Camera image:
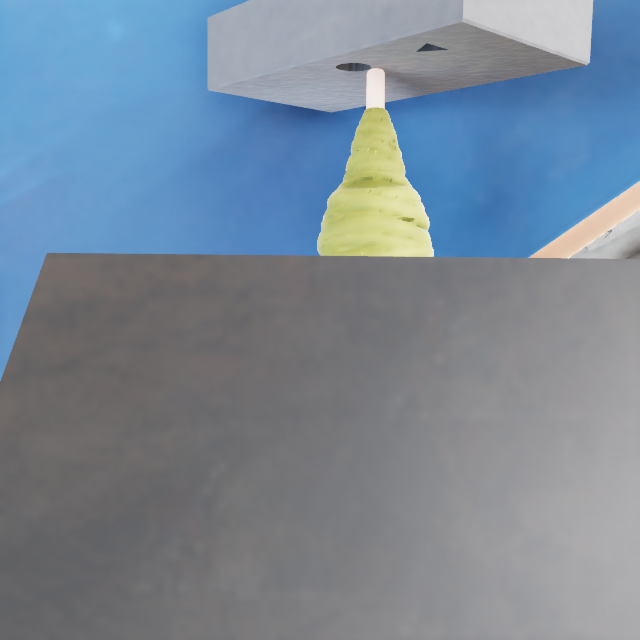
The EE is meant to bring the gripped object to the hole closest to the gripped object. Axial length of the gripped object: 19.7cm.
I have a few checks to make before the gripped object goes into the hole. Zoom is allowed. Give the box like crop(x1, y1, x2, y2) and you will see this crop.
crop(290, 30, 470, 210)
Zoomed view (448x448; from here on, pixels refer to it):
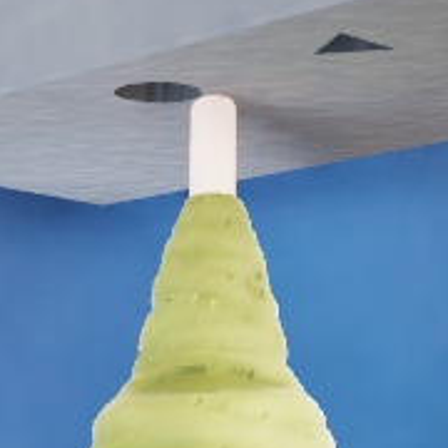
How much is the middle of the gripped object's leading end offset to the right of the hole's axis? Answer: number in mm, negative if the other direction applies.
5
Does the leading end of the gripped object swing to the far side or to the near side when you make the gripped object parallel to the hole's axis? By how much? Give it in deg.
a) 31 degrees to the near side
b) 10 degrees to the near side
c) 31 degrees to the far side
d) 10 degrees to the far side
b
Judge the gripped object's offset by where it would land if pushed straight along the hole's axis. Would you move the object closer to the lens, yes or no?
Yes
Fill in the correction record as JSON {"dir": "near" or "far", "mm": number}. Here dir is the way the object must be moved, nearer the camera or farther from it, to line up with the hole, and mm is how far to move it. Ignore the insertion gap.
{"dir": "near", "mm": 2}
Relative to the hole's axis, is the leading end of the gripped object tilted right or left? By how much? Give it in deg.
left, 1 degree
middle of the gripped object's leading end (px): (213, 102)
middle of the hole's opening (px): (158, 92)
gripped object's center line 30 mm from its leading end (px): (209, 408)
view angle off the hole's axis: 77 degrees
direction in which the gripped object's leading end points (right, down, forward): [0.02, -1.00, 0.07]
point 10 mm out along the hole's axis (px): (155, 199)
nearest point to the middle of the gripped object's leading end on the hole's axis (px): (157, 97)
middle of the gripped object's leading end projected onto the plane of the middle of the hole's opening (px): (213, 97)
